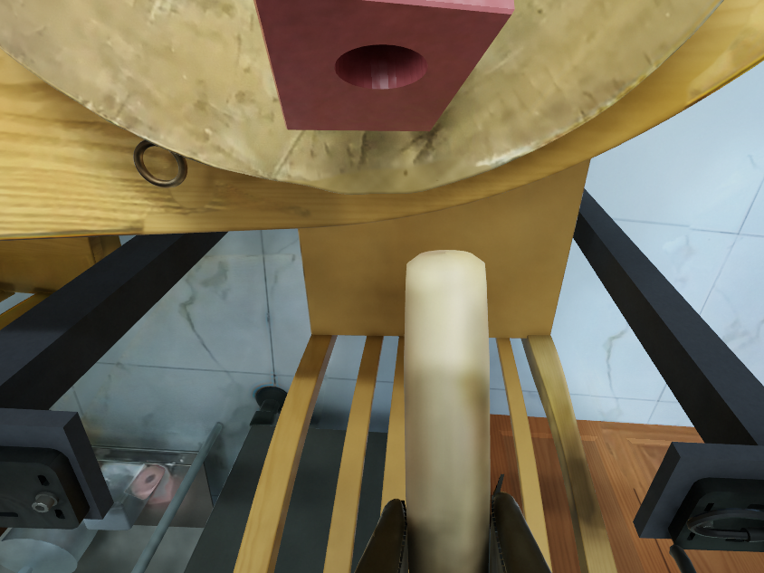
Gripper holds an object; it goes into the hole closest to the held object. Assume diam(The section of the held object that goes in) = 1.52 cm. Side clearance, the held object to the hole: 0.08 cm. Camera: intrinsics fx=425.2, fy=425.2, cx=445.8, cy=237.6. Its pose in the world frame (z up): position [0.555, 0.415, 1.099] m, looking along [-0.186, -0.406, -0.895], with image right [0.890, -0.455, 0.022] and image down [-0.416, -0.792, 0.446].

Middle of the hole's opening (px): (381, 69)
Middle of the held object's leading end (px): (445, 253)
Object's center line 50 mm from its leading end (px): (447, 508)
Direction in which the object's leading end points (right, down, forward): [-0.01, -0.99, -0.17]
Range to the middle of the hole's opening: 8.5 cm
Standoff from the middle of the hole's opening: 34.6 mm
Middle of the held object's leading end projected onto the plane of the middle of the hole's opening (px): (429, 58)
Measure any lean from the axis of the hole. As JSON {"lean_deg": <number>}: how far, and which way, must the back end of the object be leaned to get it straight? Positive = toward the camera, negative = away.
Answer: {"lean_deg": 14.4}
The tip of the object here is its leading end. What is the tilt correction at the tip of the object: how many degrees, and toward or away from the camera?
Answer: 14.4° away from the camera
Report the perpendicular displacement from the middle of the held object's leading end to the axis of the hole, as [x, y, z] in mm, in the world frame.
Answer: [-8.6, 2.3, -1.9]
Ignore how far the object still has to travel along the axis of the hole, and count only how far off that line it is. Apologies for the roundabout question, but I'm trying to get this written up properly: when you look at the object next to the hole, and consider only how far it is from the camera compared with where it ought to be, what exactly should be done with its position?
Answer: Move it farther from the camera
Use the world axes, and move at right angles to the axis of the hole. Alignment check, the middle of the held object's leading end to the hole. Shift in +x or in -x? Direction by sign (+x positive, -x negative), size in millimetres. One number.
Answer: -8.6
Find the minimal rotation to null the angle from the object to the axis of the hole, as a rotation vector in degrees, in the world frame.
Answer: [-12, 7, 4]
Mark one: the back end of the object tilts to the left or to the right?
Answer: left
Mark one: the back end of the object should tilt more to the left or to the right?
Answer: right
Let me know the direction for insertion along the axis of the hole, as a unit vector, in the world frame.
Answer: [0.32, 0.79, -0.51]
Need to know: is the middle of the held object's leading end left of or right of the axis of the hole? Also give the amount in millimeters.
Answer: Right, 8.7 mm
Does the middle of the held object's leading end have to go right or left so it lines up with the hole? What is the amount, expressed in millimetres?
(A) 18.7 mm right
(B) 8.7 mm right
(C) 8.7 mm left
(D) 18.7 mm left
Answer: C
